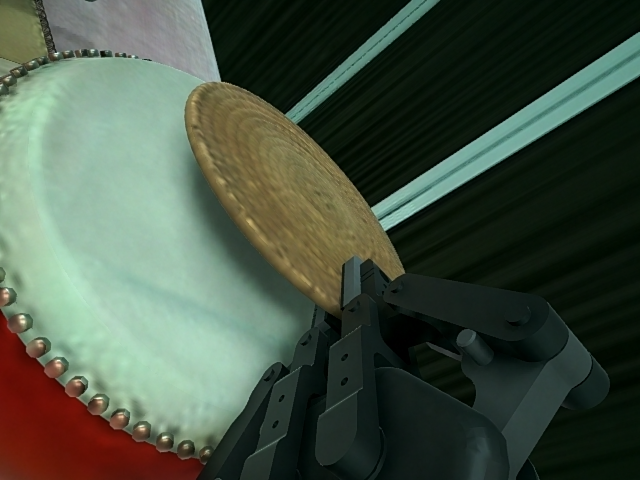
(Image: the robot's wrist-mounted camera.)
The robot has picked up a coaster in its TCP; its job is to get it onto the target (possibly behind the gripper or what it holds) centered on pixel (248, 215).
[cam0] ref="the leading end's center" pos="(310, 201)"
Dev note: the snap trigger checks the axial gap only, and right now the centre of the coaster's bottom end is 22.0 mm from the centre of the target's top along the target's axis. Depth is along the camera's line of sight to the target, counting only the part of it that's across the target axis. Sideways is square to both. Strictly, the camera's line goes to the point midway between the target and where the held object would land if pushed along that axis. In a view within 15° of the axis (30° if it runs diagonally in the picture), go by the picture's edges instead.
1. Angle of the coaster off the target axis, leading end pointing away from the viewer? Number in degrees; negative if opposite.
-7
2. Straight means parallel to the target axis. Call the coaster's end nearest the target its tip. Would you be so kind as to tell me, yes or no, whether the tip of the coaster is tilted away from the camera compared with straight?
No
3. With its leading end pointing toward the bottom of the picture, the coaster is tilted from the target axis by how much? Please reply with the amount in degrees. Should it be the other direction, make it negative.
4
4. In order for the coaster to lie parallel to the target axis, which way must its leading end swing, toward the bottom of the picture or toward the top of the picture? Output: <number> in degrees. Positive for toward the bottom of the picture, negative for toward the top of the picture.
-4
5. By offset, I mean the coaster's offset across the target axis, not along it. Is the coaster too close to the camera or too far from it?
Too far
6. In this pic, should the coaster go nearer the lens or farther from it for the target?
Nearer
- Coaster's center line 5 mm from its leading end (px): (317, 195)
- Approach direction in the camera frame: [-0.74, 0.49, 0.47]
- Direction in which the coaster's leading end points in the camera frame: [-0.73, 0.58, 0.37]
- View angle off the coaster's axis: 71°
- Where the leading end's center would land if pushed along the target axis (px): (281, 223)
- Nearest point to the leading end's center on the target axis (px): (278, 191)
